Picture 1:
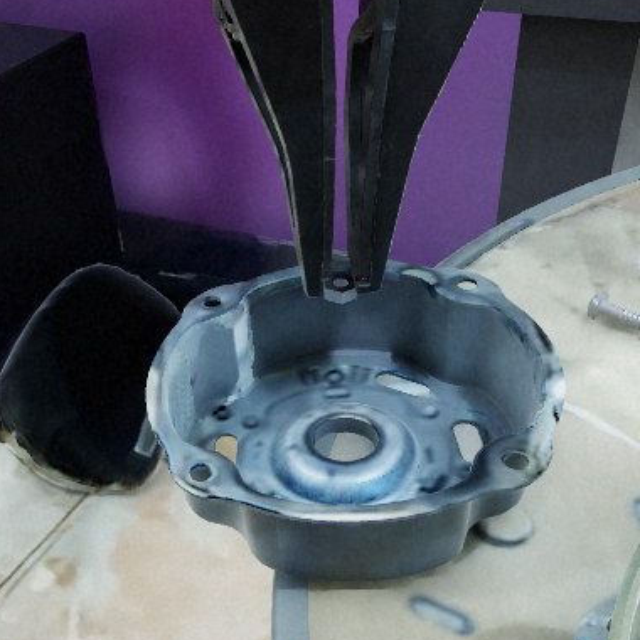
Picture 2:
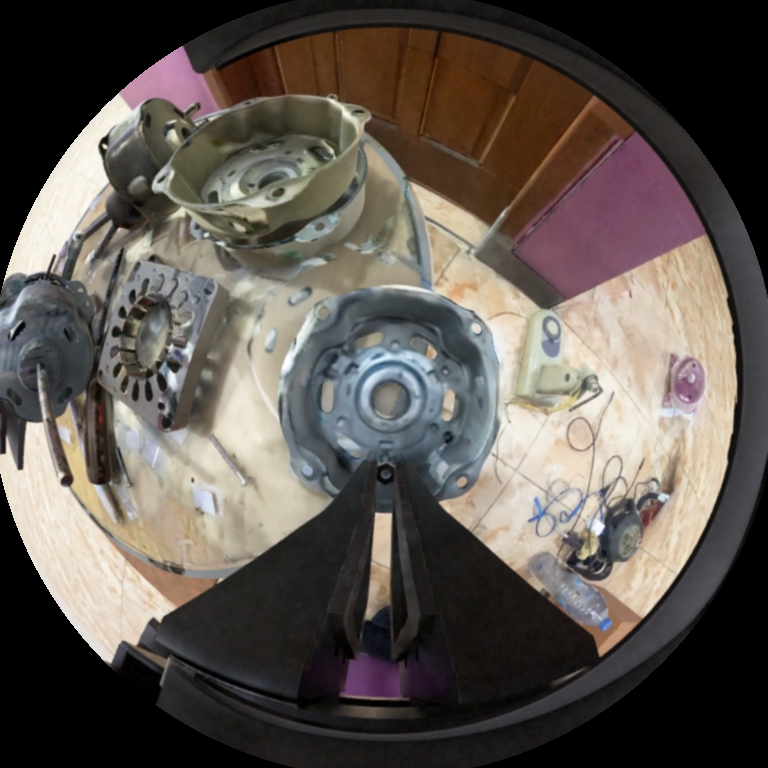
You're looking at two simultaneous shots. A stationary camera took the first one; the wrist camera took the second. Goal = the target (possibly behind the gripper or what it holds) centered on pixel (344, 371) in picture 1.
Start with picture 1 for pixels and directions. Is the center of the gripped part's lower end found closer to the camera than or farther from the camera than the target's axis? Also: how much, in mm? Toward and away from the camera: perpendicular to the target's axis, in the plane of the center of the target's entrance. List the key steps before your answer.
Leading end at (339, 294), target at (344, 371)
Gap along the axis ≈ 2.4 mm
Pushed straight in, it lands at (339, 302)
Its miss has a component of 68.7 px farther from the camera
Scale that way ≈ 2.59 px/mm
Offset = 68.7 / 2.59 = 26.5 mm
Final answer: Farther, 26.5 mm

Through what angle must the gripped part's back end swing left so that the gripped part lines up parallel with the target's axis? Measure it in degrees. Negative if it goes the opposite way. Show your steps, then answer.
Leading end at (339, 294)
10 mm back along its center line: (342, 258)
If it were straight, that would be at (339, 258)
The difference has a component of 2.8 px right
At about 4.42 px/mm, that's 2.8 / 4.42 = 0.6 mm
Its back end leans asin(0.6 / 10) = 3° that way, so its leading end points left
Final answer: +3
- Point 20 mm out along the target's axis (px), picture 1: (344, 296)
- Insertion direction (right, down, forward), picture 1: [0.17, 0.74, 0.65]
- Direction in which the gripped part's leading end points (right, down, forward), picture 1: [0.11, 0.75, 0.65]
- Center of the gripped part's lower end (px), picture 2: (385, 471)
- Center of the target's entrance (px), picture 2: (394, 400)
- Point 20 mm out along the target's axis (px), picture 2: (399, 402)
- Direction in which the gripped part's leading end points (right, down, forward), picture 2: [0.02, 0.03, 1.00]
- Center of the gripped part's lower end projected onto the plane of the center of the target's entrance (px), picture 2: (385, 469)
